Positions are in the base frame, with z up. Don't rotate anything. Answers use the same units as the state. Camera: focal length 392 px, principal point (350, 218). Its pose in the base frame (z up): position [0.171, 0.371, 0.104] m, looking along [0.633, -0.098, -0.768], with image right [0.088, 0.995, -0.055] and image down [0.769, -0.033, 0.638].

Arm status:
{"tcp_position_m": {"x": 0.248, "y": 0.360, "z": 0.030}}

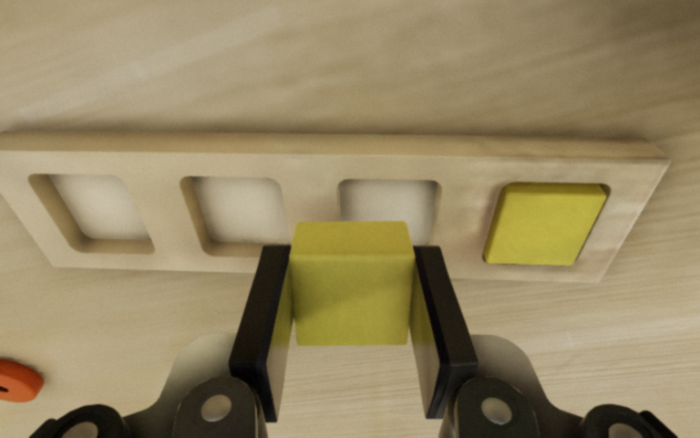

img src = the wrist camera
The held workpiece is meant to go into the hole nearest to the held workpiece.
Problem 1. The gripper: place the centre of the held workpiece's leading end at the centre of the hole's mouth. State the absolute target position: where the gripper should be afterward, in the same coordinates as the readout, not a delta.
{"x": 0.252, "y": 0.371, "z": 0.008}

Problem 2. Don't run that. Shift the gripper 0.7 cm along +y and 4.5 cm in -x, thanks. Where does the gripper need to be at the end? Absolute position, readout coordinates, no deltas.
{"x": 0.203, "y": 0.367, "z": 0.030}
